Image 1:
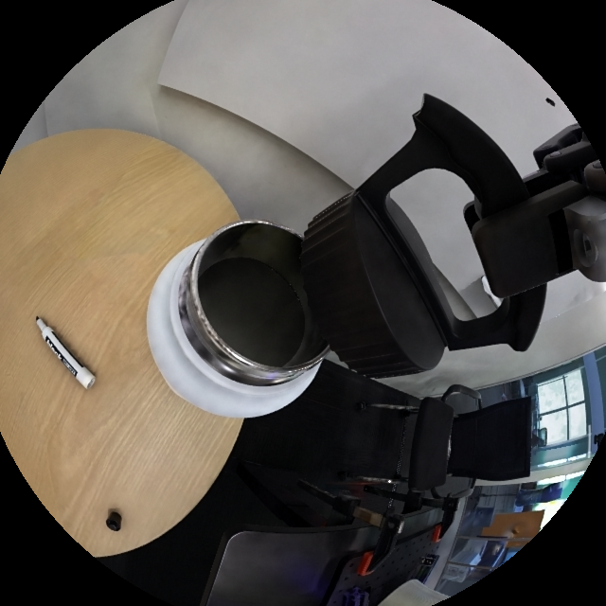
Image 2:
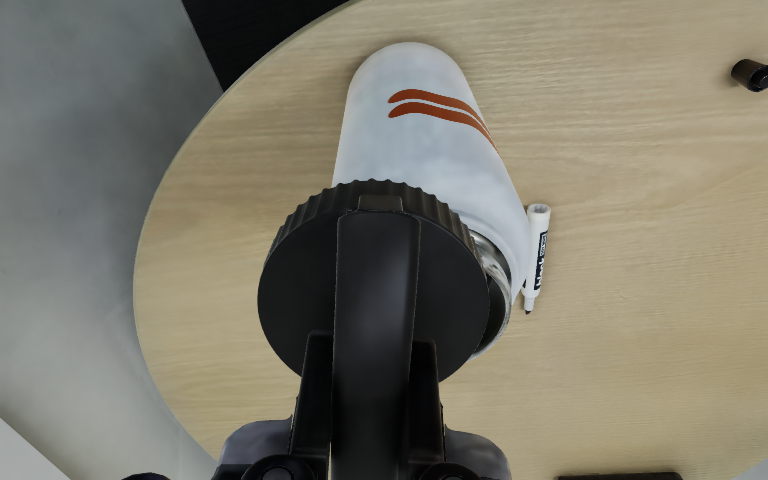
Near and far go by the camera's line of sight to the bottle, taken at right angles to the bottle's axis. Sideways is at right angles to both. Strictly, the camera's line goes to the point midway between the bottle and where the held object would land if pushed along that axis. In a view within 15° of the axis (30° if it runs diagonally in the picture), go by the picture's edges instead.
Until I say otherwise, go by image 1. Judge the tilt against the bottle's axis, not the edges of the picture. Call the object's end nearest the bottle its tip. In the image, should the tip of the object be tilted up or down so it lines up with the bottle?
down

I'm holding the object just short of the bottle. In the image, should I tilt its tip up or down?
Down

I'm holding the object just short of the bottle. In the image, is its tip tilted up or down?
Up

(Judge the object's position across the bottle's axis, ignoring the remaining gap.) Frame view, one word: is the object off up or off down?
down

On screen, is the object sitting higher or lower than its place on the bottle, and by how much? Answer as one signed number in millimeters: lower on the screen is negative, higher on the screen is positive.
-19.0 mm

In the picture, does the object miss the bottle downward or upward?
It misses downward in the picture.

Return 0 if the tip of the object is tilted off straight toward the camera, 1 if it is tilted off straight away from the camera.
0

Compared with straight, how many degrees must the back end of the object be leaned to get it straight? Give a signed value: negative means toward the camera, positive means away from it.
-3°

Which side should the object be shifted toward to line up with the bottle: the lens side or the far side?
the lens side
